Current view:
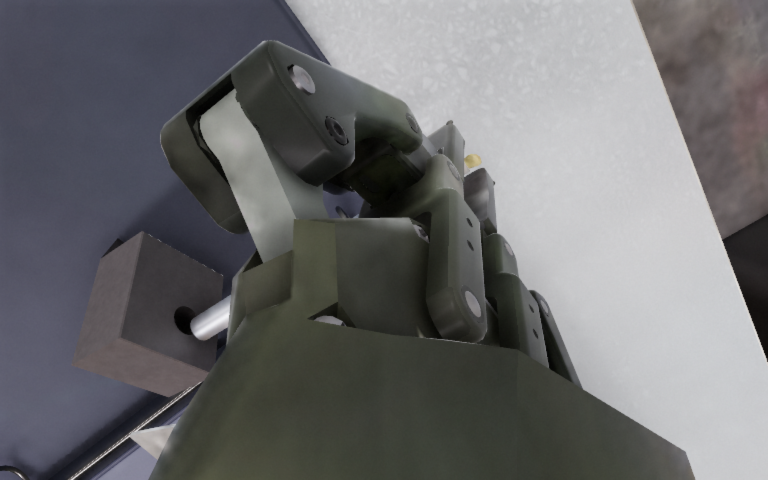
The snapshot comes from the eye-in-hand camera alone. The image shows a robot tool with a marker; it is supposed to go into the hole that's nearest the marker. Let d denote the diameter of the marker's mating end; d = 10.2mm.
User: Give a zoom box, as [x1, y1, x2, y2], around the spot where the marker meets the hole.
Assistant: [140, 290, 240, 390]
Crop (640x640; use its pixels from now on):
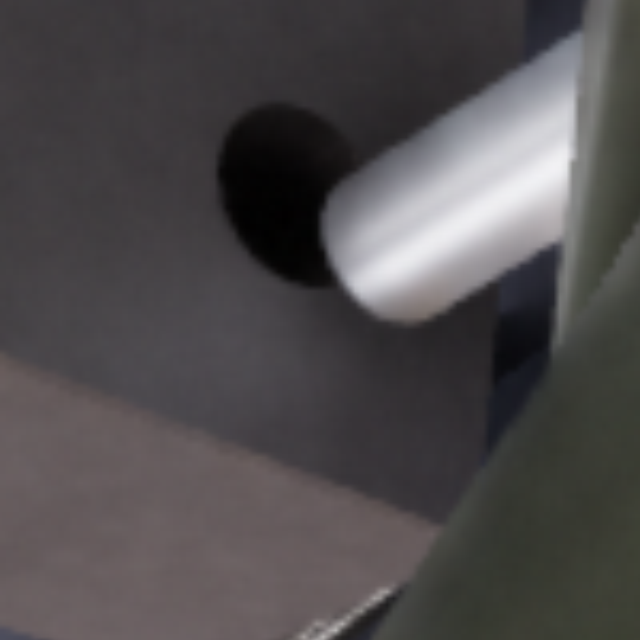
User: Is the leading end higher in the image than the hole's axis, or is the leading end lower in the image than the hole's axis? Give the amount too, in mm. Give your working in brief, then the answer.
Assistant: Leading end at (378,254), hole at (300,195)
Gap along the axis ≈ 2.2 mm
Pushed straight in, it lands at (354,266)
Its miss has a component of 88.7 px toward the bottom of the picture
Scale that way ≈ 15.86 px/mm
Offset = 88.7 / 15.86 = 5.6 mm
Answer: lower, 5.6 mm
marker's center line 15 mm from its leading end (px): (552,145)
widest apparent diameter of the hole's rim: 196 px
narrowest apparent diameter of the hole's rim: 145 px
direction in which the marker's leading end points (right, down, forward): [-0.82, 0.49, 0.29]
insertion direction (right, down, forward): [-0.82, 0.43, 0.39]
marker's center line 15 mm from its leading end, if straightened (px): (545,165)
